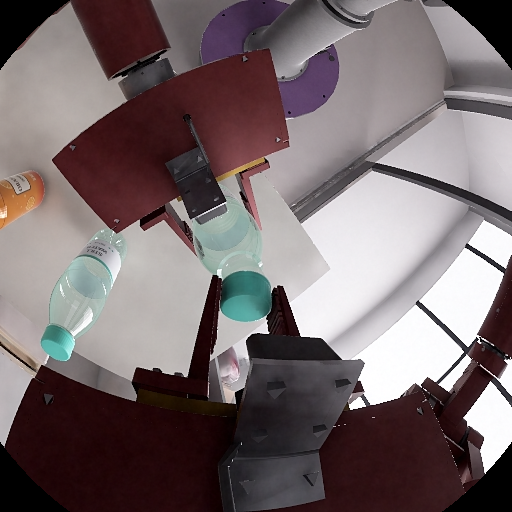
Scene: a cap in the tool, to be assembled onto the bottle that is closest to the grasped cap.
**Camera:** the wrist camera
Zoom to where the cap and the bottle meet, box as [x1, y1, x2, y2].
[190, 250, 290, 350]
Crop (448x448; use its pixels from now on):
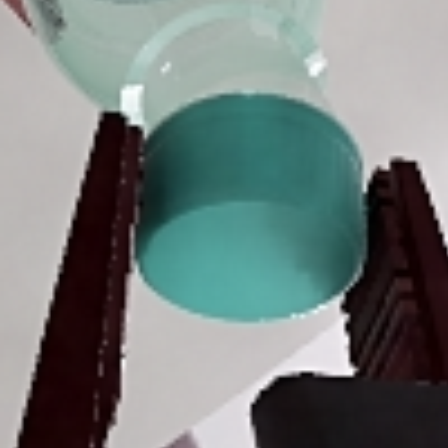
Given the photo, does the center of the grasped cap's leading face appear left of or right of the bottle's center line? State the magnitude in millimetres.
1.0 mm left
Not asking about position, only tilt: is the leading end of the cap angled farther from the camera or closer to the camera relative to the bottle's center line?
closer
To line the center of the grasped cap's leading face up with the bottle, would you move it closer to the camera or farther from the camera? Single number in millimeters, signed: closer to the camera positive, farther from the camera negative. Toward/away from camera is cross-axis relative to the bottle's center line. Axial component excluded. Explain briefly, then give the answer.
Leading end at (249, 171), bottle at (227, 99)
Gap along the axis ≈ 16.0 mm
Pushed straight on, it lands at (226, 112)
Its miss has a component of 11.1 px farther from the camera
Scale that way ≈ 5.09 px/mm
Offset = 11.1 / 5.09 = 2.2 mm
=> 2.2
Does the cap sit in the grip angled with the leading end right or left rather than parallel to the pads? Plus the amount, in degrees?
1° left
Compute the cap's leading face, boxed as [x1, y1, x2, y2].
[137, 91, 361, 237]
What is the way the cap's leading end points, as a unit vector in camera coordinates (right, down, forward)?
[-0.03, -0.66, 0.75]
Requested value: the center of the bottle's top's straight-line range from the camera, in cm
15.6 cm
